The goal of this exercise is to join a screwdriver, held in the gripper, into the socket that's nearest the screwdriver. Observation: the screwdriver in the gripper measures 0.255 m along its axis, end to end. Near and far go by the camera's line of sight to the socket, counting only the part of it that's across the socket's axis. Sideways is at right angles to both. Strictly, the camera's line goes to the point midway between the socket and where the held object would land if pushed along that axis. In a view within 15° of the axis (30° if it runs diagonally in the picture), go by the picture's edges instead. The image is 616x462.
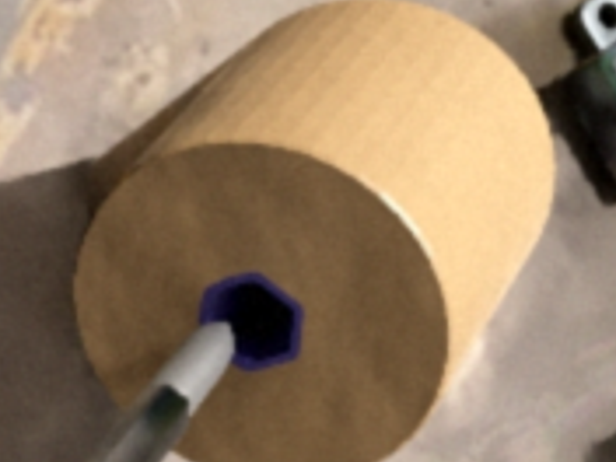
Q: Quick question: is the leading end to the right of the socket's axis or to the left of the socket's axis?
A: Left
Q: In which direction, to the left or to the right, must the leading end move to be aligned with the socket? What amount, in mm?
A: 2 mm right
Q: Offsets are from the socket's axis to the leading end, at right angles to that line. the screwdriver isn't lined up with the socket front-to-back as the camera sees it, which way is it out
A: back, away from the camera
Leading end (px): x=225, y=326
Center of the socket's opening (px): x=251, y=322
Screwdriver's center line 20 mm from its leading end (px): x=164, y=405
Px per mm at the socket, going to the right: 8.1
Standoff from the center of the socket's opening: 0 mm
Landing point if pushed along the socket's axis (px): x=226, y=326
